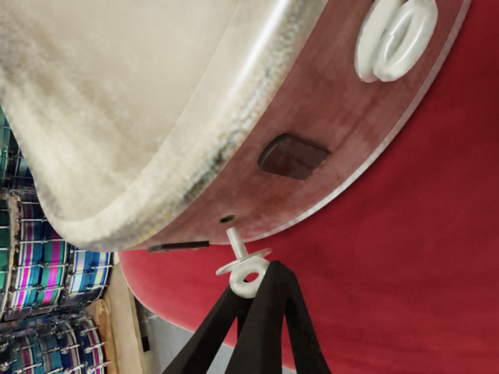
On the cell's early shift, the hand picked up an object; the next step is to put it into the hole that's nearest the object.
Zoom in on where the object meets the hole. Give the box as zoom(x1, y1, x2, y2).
zoom(200, 200, 300, 300)
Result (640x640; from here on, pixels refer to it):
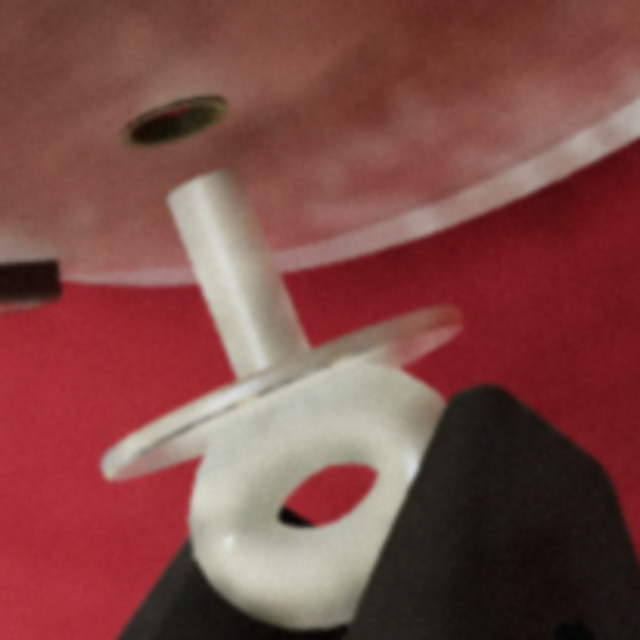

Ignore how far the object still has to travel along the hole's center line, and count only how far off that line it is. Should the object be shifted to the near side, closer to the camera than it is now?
Yes

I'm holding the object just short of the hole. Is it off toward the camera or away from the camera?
It's off away from the camera.

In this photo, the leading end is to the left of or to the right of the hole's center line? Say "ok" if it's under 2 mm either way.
ok

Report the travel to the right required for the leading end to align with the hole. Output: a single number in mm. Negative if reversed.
-0.6

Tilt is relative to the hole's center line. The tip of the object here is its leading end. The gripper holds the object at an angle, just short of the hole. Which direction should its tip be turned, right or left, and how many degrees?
Right, 4 degrees

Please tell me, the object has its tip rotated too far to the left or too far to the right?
Too far to the left.

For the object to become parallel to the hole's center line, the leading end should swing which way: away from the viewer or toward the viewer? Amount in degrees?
Away, 4 deg

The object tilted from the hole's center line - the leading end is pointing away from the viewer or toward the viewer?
Toward

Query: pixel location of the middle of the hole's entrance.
[175, 125]

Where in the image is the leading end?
[202, 184]

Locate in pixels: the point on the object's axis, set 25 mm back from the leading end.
[335, 519]

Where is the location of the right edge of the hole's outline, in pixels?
[218, 111]

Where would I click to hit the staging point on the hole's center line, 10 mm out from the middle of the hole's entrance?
[217, 260]

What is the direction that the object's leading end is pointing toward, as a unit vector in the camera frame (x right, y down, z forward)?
[-0.39, -0.87, 0.31]

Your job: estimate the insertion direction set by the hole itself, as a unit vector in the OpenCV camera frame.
[-0.32, -0.87, 0.38]

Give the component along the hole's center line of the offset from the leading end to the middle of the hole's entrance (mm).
2.8 mm

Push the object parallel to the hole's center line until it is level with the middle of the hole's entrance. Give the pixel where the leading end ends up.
[191, 149]
